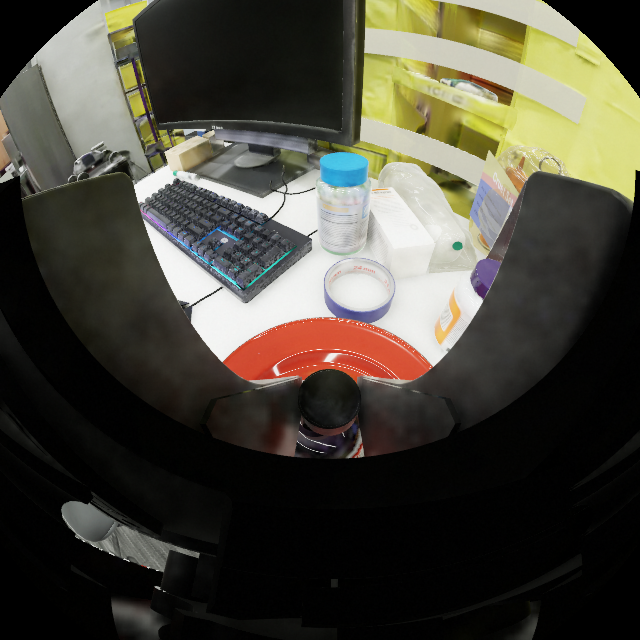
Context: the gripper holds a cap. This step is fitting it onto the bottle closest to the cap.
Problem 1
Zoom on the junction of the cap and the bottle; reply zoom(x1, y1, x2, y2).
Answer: zoom(250, 340, 380, 470)
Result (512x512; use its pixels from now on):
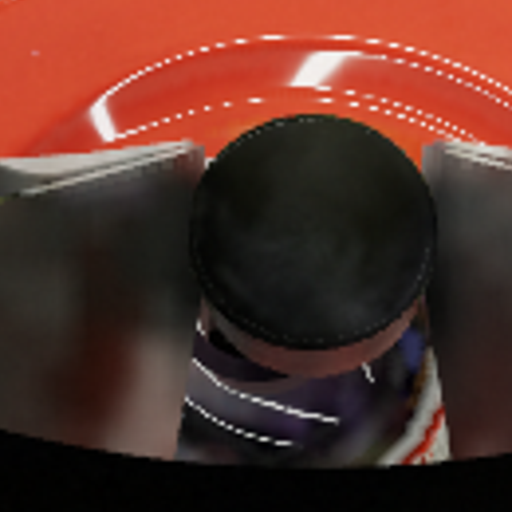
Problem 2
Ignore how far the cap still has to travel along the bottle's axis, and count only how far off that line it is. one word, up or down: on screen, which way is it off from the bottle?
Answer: up
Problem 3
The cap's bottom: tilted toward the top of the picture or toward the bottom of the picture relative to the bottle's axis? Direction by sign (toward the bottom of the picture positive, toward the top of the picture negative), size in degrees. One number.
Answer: -1
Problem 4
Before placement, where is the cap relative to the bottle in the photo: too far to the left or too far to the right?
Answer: It's too far to the right.
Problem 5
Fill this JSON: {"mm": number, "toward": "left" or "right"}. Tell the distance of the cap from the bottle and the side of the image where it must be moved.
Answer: {"mm": 7.0, "toward": "left"}
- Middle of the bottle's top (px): [256, 295]
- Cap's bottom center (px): [313, 269]
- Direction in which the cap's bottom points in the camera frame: [0.03, 0.54, 0.84]
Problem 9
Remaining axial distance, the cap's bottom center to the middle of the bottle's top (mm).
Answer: Unclear when looking along the axis: about 0 to 14 mm. A side view would help.
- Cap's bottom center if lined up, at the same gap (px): [255, 289]
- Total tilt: 1°
